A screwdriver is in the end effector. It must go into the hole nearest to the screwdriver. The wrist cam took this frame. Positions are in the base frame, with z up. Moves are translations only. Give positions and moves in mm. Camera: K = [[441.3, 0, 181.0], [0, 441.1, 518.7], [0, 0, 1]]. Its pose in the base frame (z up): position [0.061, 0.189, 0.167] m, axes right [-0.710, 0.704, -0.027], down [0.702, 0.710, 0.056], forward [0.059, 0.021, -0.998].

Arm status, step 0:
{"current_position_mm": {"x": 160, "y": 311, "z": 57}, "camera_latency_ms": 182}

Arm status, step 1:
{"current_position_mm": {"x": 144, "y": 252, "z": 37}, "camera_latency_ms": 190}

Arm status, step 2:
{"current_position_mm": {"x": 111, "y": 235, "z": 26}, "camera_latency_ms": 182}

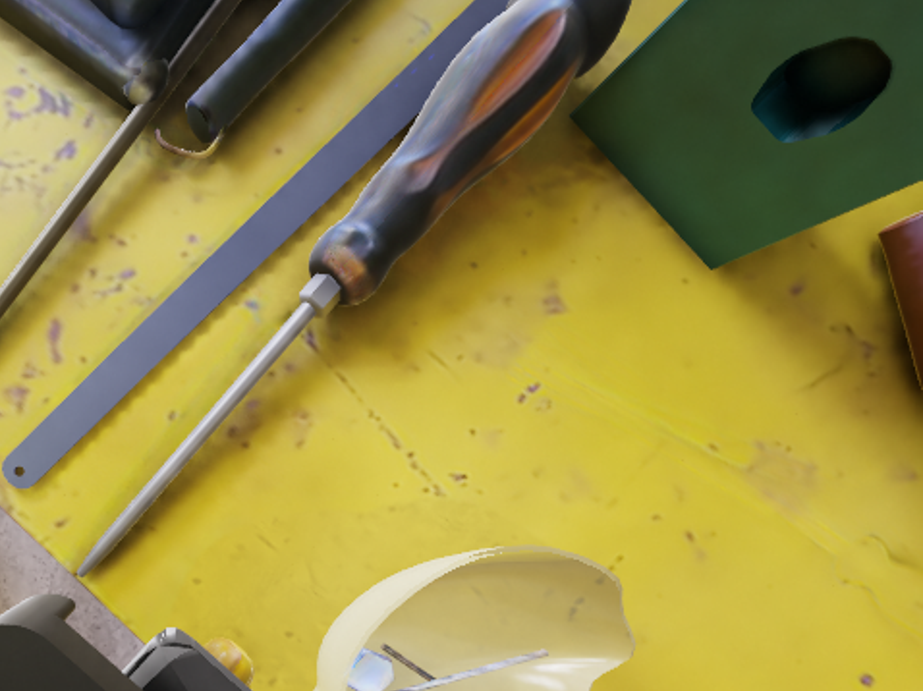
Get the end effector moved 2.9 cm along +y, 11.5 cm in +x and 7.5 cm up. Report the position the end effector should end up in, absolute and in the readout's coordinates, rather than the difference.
{"x": 226, "y": 264, "z": 101}
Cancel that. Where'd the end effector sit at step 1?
{"x": 144, "y": 252, "z": 37}
